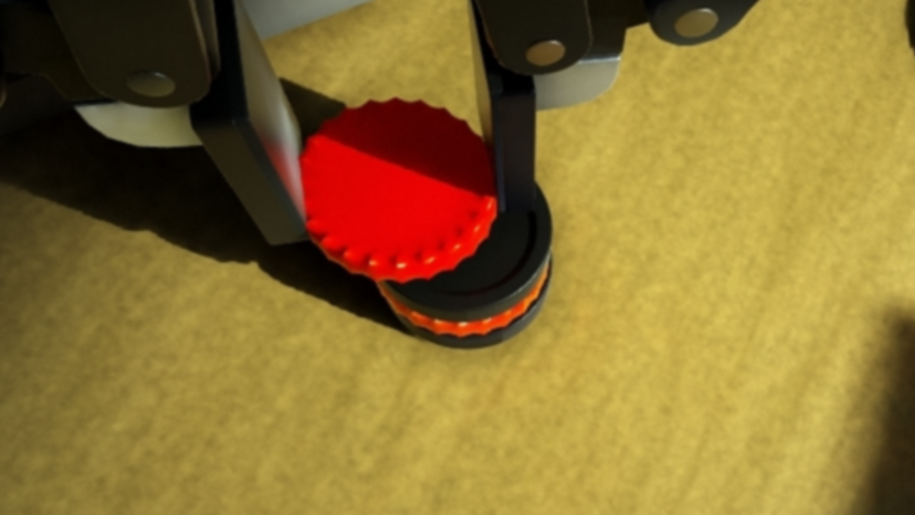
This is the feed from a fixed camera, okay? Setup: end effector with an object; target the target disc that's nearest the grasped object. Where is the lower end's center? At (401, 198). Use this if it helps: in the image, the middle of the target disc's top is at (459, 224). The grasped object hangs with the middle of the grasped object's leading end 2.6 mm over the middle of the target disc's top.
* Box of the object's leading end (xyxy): [300, 118, 498, 284]
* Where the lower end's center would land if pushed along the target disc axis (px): (403, 205)
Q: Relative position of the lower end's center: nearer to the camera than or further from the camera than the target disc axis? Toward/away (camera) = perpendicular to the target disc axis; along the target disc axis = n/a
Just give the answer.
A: Further
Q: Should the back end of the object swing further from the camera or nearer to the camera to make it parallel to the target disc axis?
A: Nearer
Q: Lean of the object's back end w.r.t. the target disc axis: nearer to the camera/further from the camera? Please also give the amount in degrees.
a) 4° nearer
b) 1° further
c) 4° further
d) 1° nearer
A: c
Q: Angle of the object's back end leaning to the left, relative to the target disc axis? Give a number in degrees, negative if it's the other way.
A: 1
